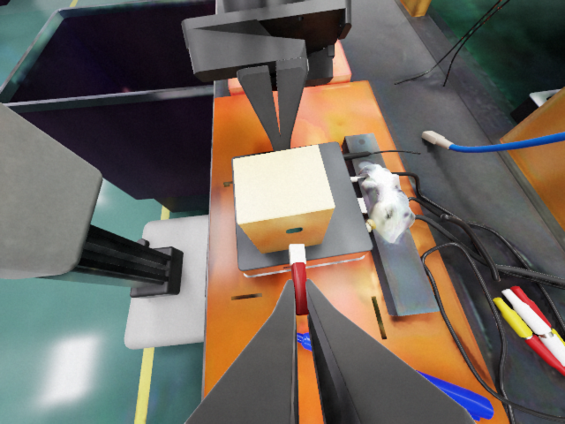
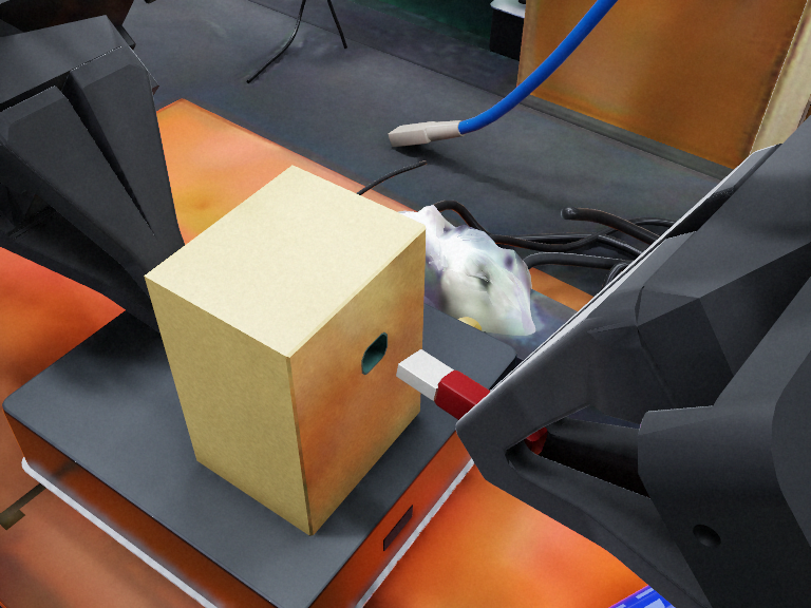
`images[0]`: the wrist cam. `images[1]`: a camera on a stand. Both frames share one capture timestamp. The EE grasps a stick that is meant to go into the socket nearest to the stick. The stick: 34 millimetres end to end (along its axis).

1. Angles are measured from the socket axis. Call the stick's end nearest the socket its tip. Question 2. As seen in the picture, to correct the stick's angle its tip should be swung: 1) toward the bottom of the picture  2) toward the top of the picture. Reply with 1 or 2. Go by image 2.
1
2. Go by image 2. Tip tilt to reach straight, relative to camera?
2.8° toward the camera.
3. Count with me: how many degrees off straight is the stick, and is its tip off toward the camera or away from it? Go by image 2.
2.8 degrees, away from the camera.
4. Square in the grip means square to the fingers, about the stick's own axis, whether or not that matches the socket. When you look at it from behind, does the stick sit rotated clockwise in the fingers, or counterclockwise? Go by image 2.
clockwise
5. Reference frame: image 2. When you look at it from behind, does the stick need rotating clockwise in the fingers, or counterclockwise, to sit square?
counterclockwise
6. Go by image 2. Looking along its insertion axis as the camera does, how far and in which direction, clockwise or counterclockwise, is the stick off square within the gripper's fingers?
It's 11.2° clockwise off square in the fingers.
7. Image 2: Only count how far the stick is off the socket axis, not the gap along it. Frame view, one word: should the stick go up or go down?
down
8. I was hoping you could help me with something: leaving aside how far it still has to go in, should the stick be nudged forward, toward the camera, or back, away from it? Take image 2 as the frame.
back
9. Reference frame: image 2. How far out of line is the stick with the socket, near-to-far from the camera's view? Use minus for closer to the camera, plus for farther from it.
-3.4 mm
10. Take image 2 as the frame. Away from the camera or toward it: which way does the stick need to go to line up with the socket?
away
